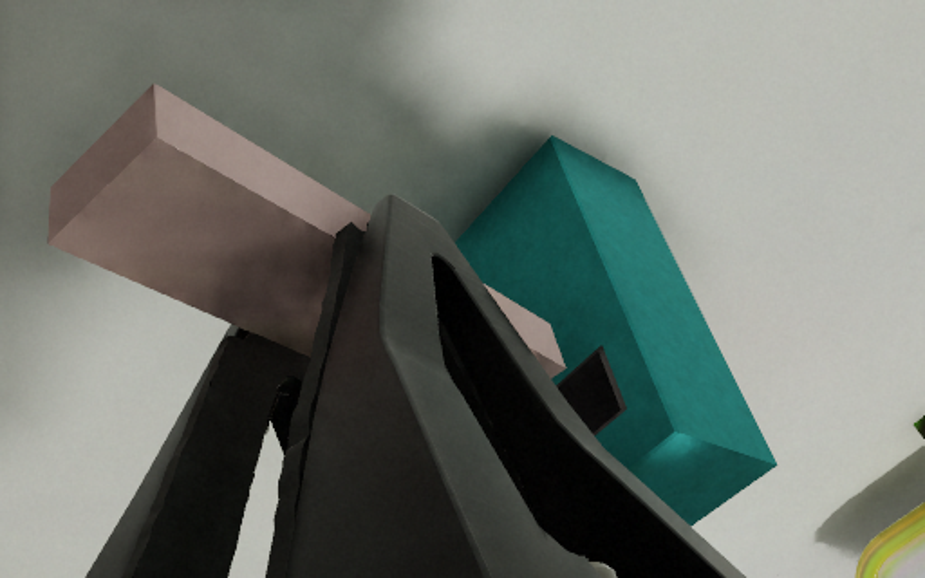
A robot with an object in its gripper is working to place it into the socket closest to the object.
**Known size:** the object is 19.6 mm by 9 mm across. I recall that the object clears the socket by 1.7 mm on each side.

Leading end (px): (511, 377)
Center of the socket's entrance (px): (564, 418)
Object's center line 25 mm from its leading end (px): (410, 324)
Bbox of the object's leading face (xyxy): [460, 323, 567, 429]
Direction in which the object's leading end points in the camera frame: [0.63, 0.37, 0.69]
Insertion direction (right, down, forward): [0.78, 0.30, 0.55]
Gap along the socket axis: 0.0143 m
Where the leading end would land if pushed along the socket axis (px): (574, 397)

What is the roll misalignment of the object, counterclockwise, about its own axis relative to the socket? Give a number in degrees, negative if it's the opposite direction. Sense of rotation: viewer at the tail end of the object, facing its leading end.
-2

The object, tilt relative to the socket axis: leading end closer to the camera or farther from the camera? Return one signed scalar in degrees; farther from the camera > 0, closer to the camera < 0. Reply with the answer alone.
+11

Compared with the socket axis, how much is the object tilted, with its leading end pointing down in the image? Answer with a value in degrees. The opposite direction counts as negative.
+6

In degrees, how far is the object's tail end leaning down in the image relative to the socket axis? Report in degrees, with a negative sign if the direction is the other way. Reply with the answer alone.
-6

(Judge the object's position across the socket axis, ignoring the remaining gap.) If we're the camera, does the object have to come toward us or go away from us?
away from us

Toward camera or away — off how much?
0.8 mm toward the camera.

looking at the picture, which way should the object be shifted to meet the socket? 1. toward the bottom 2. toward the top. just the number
1
